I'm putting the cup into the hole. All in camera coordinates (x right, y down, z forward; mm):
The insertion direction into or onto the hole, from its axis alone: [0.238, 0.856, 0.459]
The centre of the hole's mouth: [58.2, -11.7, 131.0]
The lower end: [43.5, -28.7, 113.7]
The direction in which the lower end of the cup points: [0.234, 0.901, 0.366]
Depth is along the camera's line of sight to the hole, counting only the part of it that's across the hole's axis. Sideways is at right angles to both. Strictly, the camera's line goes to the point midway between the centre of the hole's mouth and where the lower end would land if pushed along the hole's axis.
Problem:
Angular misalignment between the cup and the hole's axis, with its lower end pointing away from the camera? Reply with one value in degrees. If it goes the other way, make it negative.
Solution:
-6
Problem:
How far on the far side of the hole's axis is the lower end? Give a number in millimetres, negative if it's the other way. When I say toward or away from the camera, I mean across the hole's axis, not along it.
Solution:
-9.7
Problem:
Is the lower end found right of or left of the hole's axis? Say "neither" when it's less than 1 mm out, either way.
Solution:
Left
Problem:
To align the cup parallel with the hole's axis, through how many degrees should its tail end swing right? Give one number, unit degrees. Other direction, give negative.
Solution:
2
